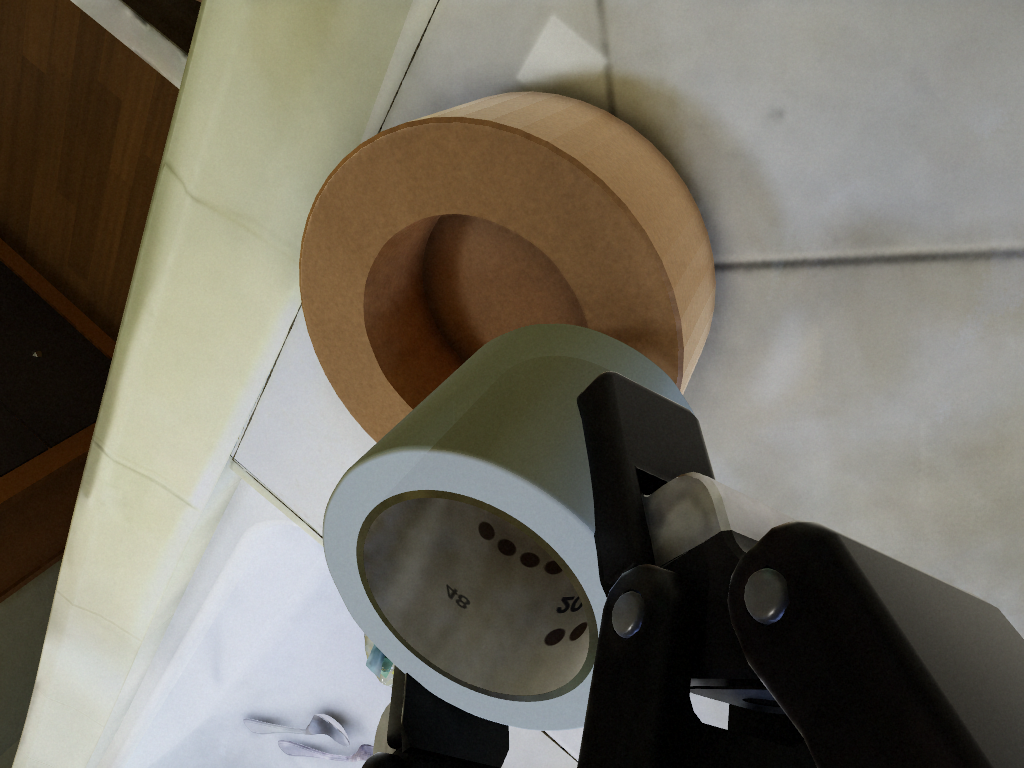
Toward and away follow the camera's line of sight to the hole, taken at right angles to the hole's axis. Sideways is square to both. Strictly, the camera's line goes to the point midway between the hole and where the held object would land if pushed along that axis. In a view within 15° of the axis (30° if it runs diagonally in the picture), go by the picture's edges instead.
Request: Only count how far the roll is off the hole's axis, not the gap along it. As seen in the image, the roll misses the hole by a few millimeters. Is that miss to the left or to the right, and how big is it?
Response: To the right, 32.2 mm
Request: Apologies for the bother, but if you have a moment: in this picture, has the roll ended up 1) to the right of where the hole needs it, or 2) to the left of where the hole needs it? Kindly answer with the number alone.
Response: 1
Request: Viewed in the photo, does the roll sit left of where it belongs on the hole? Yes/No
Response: No
